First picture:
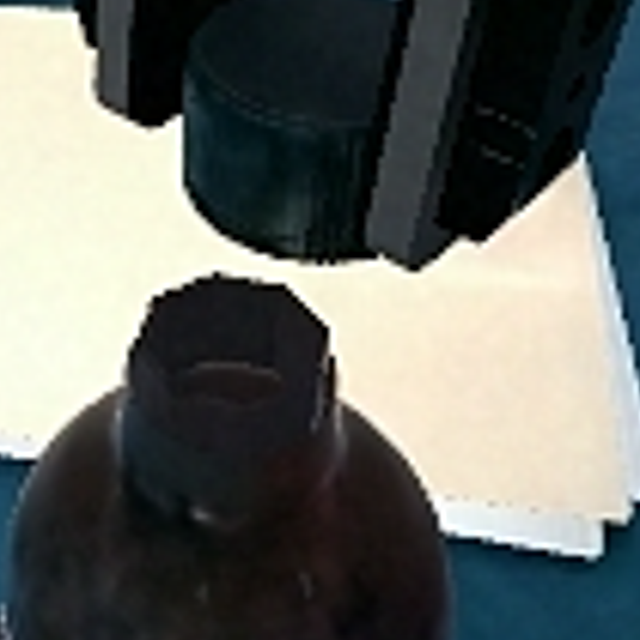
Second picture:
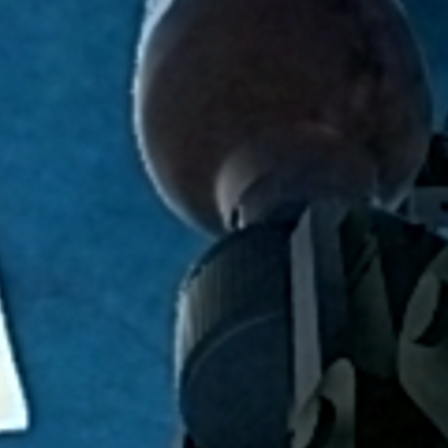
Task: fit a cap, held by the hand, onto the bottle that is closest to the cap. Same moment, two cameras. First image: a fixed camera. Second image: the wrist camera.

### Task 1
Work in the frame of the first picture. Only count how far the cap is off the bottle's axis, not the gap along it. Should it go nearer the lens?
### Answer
Yes
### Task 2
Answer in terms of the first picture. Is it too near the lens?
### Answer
No
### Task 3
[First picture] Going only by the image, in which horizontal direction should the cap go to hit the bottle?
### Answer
Leftward
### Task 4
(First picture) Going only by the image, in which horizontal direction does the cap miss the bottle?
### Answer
Rightward
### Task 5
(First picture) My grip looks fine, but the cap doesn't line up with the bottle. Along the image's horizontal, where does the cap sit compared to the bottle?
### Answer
To the right of it.
